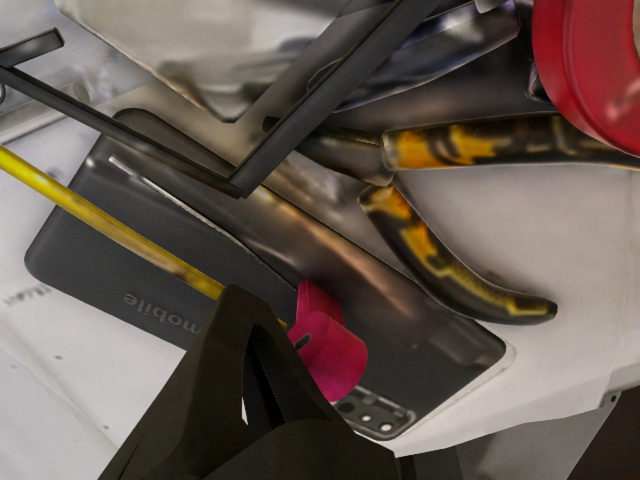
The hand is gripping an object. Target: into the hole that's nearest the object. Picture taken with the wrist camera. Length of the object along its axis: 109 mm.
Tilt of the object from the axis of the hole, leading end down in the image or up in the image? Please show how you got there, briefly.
Leading end at (281, 330)
50 mm back along its center line: (137, 240)
If it were straight, that would be at (140, 234)
The difference has a component of 6.7 px down in the image
At about 3.94 px/mm, that's 6.7 / 3.94 = 1.7 mm
Its tail end leans asin(1.7 / 50) = 2° that way, so its leading end points up in the image
Answer: up

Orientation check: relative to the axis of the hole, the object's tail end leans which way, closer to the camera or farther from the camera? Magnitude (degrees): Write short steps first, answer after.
If it were straight, the object would be seen about 62° from end-on
It's seen about 60° from end-on
Its tail end leans 62 - 60 = 2° closer to the camera, so its leading end points farther from the camera
Answer: closer, 2 degrees
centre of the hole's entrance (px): (302, 342)
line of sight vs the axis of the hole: 60 degrees
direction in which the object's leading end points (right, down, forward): [0.71, 0.53, 0.47]
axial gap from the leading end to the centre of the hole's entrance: 8.2 mm
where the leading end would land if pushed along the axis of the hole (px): (301, 343)
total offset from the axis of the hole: 0.3 mm
